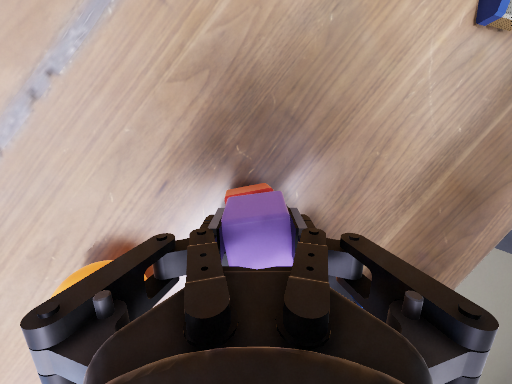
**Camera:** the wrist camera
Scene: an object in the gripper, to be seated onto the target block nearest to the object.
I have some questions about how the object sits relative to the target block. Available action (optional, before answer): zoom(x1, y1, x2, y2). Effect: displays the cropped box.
zoom(180, 160, 290, 270)
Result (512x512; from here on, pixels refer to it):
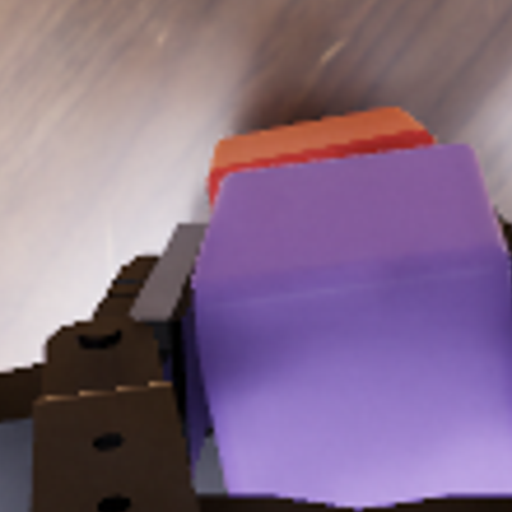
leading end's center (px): (363, 266)
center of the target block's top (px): (340, 261)
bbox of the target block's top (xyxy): [205, 129, 469, 390]
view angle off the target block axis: 15°
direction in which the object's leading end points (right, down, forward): [0.00, -0.35, 0.94]
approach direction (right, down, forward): [-0.09, -0.15, 0.99]
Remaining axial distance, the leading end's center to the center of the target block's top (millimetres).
Unclear from this far: roughly 8 to 27 mm. A closer look would help.
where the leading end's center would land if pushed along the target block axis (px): (357, 250)
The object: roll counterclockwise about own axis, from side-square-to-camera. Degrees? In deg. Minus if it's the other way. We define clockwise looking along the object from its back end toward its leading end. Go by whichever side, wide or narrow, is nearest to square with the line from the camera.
7
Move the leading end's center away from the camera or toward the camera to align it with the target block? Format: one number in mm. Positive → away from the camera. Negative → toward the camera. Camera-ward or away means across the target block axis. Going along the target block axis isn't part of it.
1
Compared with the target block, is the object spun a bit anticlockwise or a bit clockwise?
clockwise
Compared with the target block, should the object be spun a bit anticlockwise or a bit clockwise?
anticlockwise
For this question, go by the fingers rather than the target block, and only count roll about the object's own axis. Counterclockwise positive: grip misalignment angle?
+8°
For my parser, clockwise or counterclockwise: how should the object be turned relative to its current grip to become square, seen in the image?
clockwise
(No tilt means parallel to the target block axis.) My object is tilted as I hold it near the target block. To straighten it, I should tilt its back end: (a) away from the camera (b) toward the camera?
b
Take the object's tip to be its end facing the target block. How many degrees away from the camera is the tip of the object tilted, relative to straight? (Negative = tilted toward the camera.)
-10°
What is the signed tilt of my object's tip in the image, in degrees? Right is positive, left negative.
9°
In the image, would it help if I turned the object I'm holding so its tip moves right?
No
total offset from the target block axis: 4 mm
